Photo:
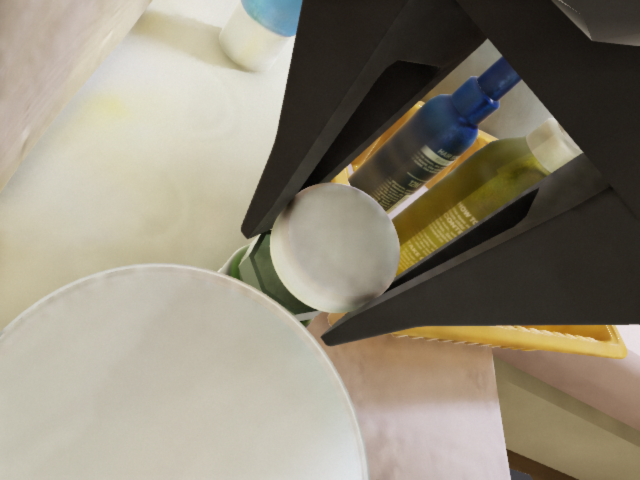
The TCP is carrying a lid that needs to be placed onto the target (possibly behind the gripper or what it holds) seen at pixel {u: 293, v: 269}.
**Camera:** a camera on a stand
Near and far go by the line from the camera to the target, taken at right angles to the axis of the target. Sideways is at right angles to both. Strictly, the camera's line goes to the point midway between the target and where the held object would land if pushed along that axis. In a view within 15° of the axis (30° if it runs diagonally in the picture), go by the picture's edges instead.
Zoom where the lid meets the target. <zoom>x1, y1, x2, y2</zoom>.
<zoom>180, 140, 440, 400</zoom>
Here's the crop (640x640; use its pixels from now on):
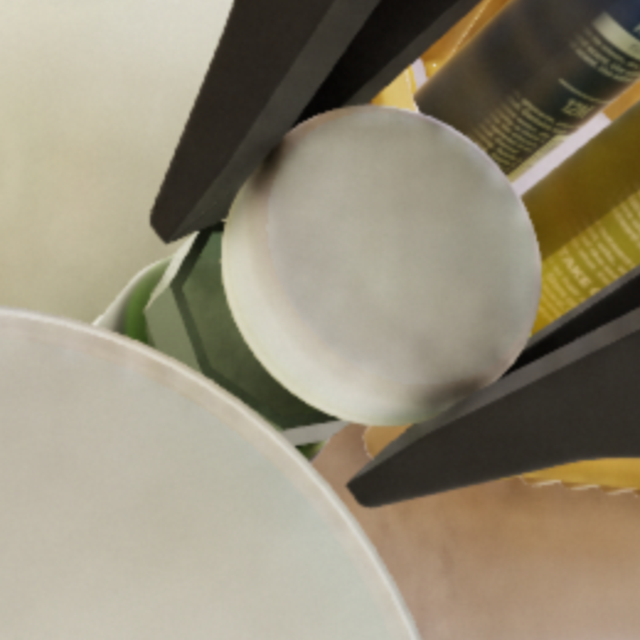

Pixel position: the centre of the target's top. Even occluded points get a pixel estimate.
x=280, y=318

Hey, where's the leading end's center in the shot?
x=368, y=276

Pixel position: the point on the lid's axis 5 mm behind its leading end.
x=388, y=258

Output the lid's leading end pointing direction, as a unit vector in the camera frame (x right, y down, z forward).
[-0.39, 0.38, 0.84]

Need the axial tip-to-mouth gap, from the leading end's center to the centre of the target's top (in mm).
12 mm

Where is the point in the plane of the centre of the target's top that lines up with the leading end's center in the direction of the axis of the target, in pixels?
x=304, y=331

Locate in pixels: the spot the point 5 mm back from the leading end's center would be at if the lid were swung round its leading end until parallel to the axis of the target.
x=396, y=251

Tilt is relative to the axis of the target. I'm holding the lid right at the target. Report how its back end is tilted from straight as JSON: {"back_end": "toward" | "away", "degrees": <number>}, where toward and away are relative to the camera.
{"back_end": "toward", "degrees": 16}

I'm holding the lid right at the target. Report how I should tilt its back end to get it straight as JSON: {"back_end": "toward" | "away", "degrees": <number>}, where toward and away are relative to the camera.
{"back_end": "away", "degrees": 16}

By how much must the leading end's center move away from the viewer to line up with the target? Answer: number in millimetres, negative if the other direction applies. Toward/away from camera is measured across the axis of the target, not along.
-2

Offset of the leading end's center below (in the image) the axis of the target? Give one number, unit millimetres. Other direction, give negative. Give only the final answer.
+3

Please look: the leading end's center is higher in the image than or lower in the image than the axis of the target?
lower
